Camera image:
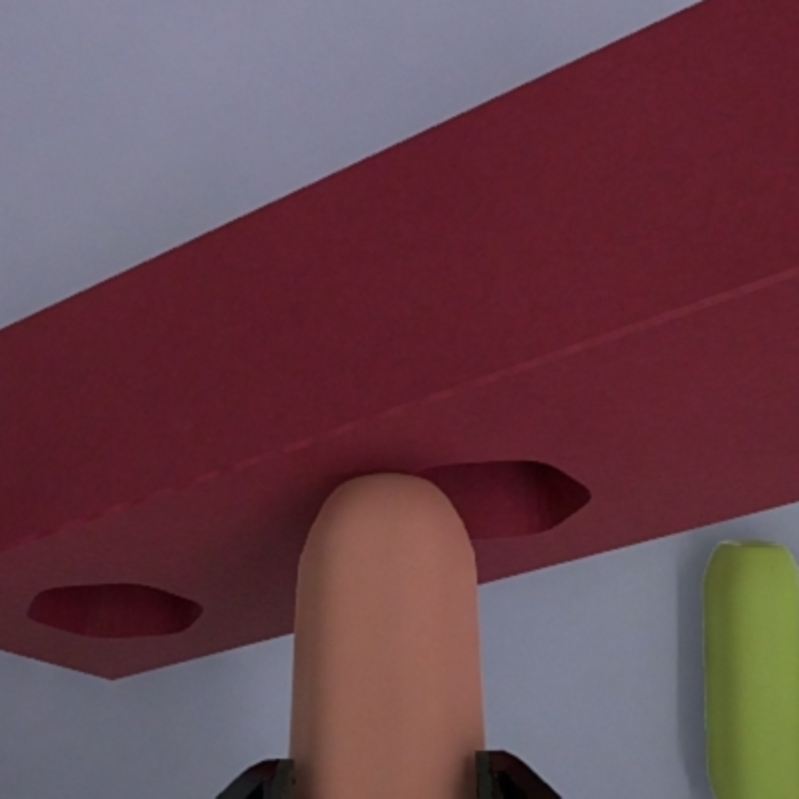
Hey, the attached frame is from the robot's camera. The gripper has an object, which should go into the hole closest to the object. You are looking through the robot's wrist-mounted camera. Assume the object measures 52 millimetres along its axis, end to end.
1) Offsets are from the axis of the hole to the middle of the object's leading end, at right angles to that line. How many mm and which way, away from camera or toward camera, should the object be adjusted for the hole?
6.5 mm away from the camera.
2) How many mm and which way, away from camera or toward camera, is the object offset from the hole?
6.5 mm toward the camera.
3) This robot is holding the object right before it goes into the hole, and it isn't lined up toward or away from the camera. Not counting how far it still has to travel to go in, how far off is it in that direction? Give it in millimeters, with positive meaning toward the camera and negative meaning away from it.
+6.5 mm
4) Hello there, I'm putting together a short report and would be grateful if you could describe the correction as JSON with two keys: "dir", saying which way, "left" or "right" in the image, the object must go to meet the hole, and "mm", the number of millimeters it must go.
{"dir": "right", "mm": 12.3}
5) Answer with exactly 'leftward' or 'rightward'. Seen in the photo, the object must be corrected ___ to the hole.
rightward
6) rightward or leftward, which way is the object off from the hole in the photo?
leftward
